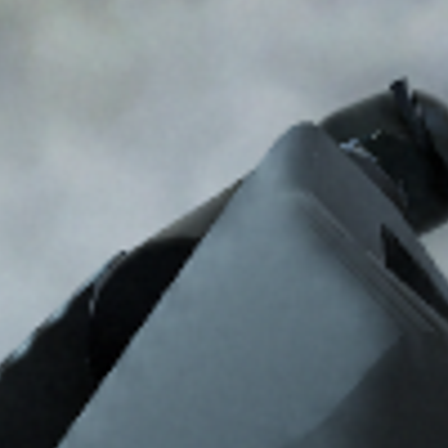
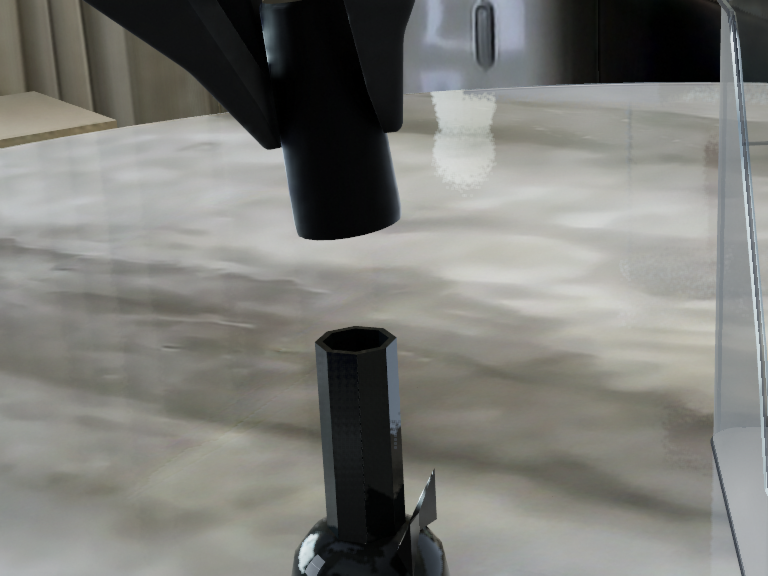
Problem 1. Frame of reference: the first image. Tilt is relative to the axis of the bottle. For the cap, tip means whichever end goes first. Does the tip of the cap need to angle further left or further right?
Further left
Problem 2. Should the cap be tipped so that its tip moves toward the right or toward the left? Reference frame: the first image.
Its tip should move toward the left.
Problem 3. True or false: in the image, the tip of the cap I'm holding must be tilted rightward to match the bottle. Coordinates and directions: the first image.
False
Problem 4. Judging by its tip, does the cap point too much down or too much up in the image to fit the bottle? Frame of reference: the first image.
up
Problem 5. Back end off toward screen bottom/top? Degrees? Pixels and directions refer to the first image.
Toward screen bottom, 4°
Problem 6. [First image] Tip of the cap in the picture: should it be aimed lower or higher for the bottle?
lower
